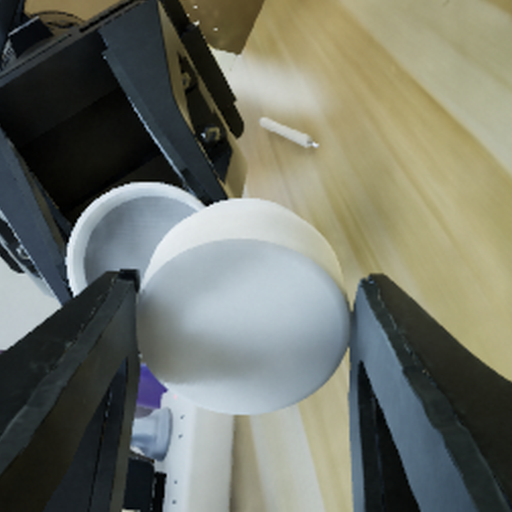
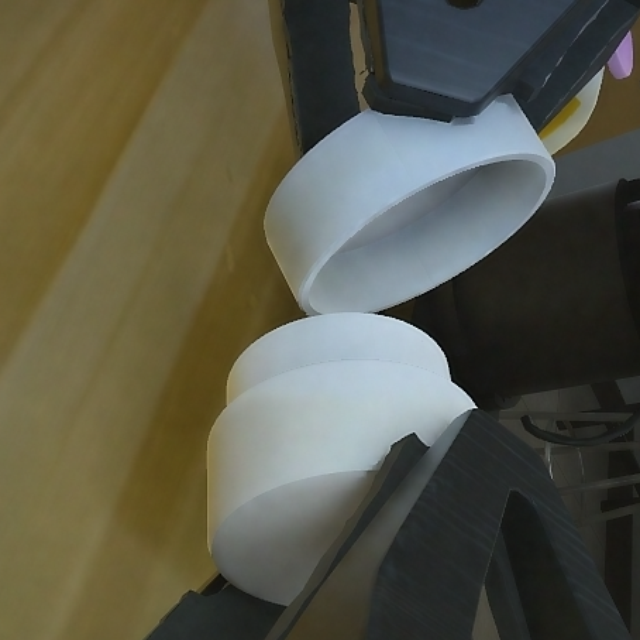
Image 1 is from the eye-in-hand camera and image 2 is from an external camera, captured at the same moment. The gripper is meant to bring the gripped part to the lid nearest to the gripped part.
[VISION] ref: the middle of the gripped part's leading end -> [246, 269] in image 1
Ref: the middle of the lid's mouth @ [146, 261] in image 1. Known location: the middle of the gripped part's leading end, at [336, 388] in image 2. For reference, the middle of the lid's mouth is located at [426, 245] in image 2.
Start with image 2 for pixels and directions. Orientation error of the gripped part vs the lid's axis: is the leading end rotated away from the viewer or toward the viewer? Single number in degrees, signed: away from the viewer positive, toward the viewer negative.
+26
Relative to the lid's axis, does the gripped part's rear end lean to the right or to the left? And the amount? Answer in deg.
Left, 14°
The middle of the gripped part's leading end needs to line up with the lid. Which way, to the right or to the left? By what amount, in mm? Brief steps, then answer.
Leading end at [336, 388], lid at [426, 245]
Gap along the axis ≈ 8.1 mm
Pushed straight in, it lands at [310, 335]
Its miss has a component of 144.1 px to the left
Scale that way ≈ 8.04 px/mm
Offset = 144.1 / 8.04 = 17.9 mm
So: Right, 17.9 mm
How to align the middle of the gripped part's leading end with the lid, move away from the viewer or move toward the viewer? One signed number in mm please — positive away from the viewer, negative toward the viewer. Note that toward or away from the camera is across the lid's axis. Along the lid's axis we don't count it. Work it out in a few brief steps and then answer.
Leading end at [336, 388], lid at [426, 245]
Gap along the axis ≈ 8.1 mm
Pushed straight in, it lands at [310, 335]
Its miss has a component of 24.6 px away from the viewer
Scale that way ≈ 2.59 px/mm
Offset = 24.6 / 2.59 = 9.5 mm
So: -9.5
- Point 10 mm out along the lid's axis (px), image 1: [137, 257]
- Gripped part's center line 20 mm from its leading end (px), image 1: [242, 322]
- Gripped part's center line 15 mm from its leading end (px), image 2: [347, 485]
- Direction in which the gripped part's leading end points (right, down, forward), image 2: [-0.02, -0.80, 0.61]
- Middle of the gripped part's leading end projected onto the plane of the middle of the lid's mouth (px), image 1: [246, 271]
